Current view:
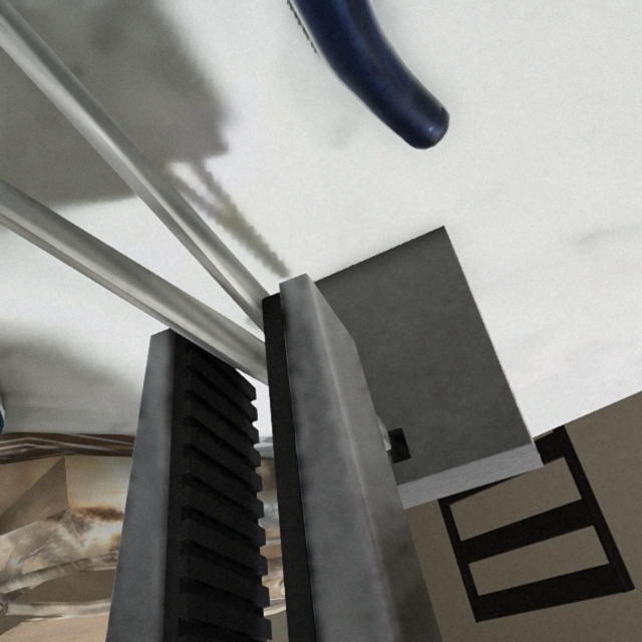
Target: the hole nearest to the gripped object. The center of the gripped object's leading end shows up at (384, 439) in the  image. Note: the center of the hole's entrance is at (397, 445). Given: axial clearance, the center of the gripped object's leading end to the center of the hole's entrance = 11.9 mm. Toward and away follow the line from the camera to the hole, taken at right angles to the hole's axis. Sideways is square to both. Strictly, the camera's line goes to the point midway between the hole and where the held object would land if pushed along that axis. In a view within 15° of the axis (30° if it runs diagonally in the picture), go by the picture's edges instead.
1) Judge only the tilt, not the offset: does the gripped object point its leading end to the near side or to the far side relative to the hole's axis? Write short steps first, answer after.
If it were straight, the gripped object would be seen about 20° from end-on
It's seen about 24° from end-on
Its tail end leans 24 - 20 = 4° to the far side, so its leading end points to the near side
Answer: Near side

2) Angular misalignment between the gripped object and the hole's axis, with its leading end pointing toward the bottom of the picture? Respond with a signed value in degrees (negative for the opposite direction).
+3
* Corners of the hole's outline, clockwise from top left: (384, 432), (401, 426), (411, 458), (392, 464)
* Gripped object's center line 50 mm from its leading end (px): (297, 368)
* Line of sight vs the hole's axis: 19°
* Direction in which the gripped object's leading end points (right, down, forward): [0.41, 0.42, 0.81]
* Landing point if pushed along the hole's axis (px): (397, 447)
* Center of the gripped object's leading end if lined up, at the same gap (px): (384, 437)
